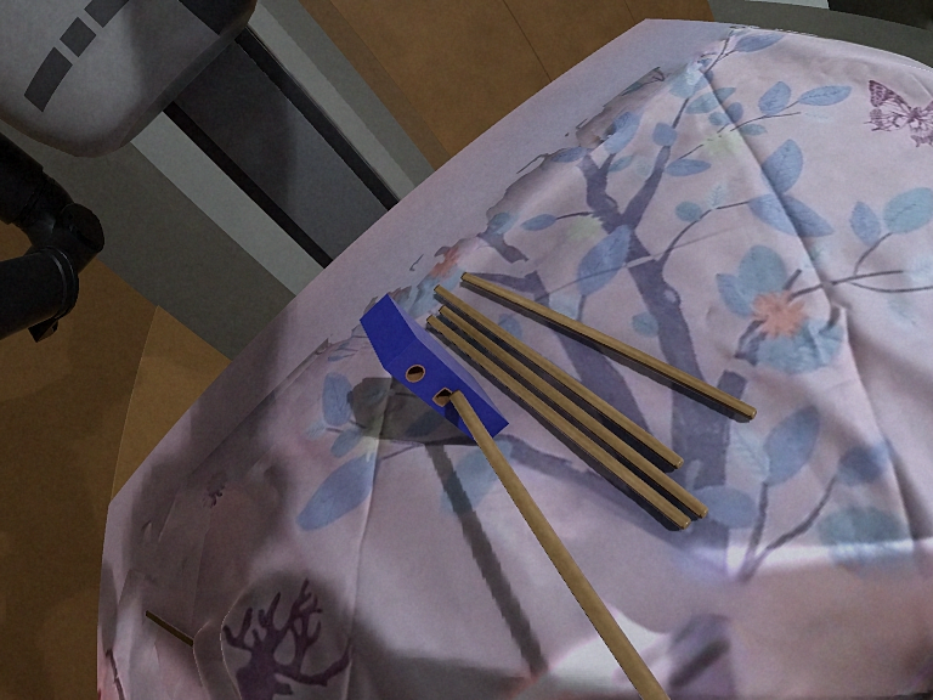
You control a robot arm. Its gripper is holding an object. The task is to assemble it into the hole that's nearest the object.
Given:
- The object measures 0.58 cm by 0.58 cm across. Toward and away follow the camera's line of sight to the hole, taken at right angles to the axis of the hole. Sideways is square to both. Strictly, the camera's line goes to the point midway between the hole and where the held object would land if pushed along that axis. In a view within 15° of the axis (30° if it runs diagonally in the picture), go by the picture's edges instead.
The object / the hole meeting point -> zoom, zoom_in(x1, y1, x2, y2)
zoom_in(390, 320, 520, 450)
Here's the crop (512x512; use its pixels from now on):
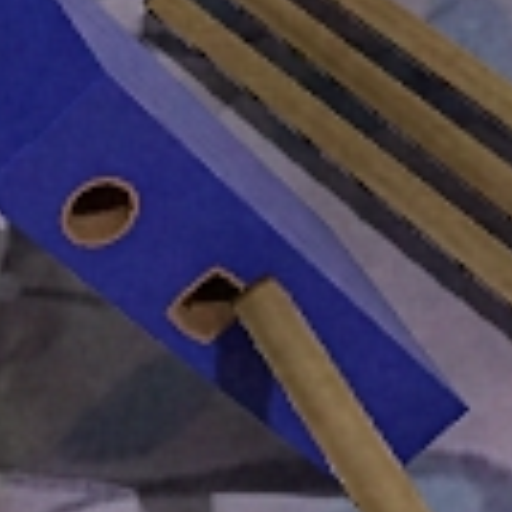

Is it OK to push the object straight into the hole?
Not yet. Swing the object's back end 4° away from the camera, pivoting on its leading end. Roll it 8° counterclockwise, as seen from its back end. Move the object 5 mm left. Then guide it straight in.

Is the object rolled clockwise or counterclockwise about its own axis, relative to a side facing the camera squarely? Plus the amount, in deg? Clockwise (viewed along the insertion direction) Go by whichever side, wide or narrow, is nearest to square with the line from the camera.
Hard to tell from this view: probably between 4° clockwise and 26° counterclockwise. A closer look or another angle would help.

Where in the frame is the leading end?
(258, 297)

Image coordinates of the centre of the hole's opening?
(211, 305)

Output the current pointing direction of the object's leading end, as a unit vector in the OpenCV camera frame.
[-0.36, -0.47, 0.81]

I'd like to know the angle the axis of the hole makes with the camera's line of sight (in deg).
44

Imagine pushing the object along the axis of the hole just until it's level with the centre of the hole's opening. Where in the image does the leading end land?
(249, 283)

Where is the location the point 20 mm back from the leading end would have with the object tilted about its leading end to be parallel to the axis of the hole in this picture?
(335, 409)

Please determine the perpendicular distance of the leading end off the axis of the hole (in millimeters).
5
